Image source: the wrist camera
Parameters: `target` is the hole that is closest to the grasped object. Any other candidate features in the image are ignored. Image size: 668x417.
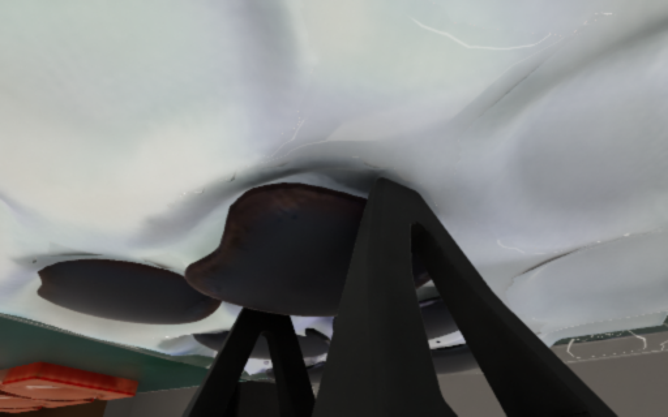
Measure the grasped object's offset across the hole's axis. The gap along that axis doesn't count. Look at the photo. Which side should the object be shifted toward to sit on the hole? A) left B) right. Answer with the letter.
B

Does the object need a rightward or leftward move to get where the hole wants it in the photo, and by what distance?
Rightward, 3.6 mm

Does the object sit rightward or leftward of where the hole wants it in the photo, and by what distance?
Leftward, 3.6 mm

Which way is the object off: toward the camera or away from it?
Toward the camera, 8.9 mm.

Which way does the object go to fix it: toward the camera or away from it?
Away from the camera, 8.9 mm.

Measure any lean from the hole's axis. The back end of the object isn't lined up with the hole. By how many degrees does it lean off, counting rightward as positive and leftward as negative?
+2°

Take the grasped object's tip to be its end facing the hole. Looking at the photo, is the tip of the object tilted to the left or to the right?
To the left.
